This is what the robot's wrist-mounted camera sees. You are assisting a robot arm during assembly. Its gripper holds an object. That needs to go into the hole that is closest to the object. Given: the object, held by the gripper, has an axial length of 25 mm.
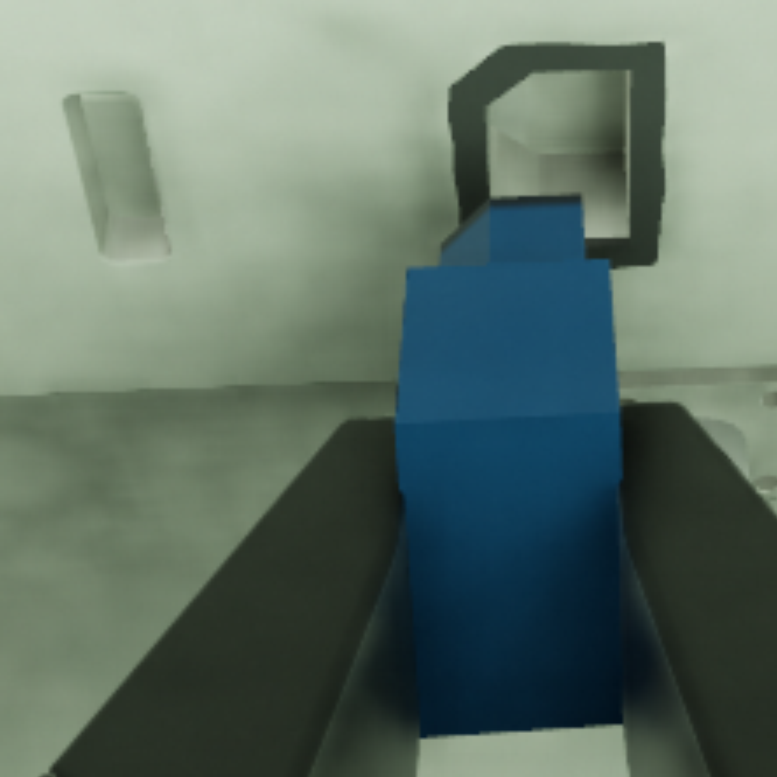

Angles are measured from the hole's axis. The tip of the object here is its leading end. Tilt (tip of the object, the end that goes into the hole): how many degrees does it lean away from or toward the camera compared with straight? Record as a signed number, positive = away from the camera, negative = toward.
20°
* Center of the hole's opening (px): (559, 163)
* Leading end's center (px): (515, 316)
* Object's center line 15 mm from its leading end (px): (515, 461)
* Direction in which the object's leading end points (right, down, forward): [-0.11, -0.43, 0.90]
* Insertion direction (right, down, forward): [-0.09, -0.71, 0.70]
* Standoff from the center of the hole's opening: 13 mm
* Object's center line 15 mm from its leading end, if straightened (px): (516, 523)
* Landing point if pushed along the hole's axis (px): (514, 161)
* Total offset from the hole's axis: 3 mm
